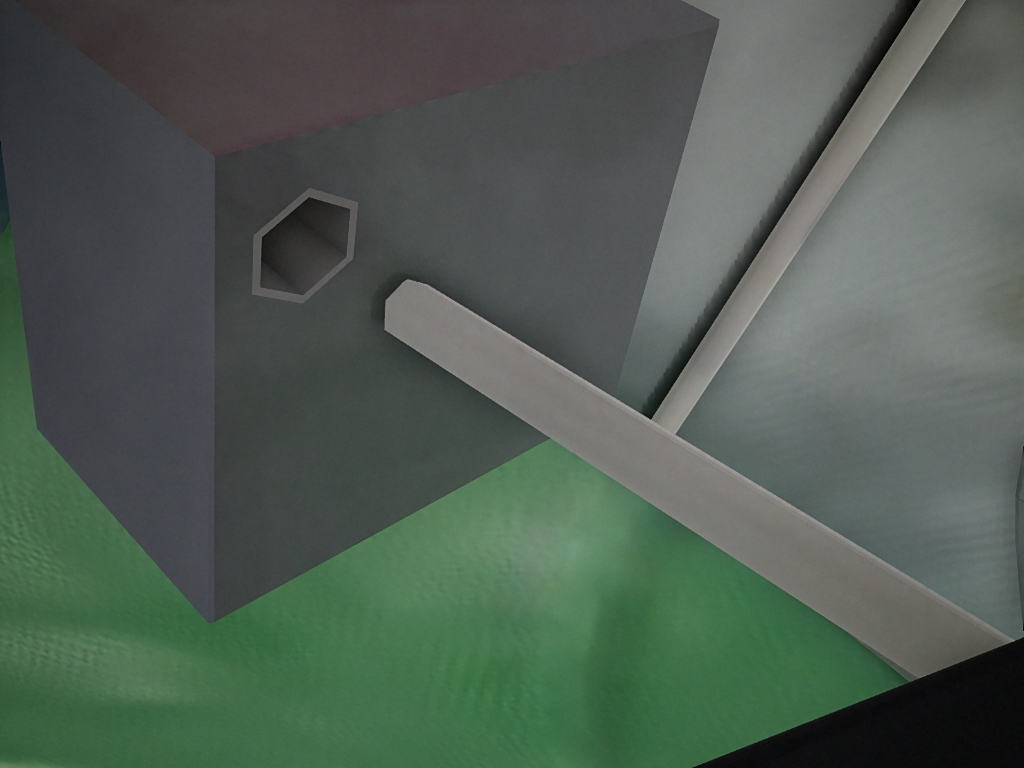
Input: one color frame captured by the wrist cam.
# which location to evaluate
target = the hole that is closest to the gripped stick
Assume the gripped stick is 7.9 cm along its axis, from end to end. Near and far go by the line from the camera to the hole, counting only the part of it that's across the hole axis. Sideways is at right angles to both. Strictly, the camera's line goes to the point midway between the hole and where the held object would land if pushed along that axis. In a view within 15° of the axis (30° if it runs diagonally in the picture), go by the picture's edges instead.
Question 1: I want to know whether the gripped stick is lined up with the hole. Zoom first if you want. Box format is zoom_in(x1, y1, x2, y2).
zoom_in(100, 40, 730, 670)
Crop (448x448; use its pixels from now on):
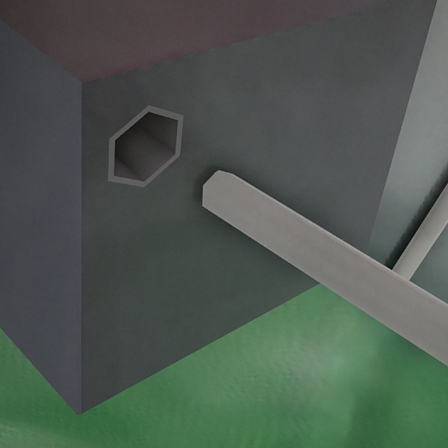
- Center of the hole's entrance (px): (146, 147)
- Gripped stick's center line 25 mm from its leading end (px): (434, 326)
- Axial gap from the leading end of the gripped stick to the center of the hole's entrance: 2 mm
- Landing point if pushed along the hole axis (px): (204, 179)
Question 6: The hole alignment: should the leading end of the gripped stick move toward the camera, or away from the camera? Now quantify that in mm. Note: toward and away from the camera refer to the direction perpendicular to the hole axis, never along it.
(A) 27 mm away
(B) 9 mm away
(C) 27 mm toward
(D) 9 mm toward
D
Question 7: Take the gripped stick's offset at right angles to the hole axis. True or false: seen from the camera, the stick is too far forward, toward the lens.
False
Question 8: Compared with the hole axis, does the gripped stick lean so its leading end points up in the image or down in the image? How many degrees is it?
Down, 5°
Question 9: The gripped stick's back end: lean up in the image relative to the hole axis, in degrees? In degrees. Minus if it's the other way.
+5
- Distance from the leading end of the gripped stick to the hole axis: 9 mm
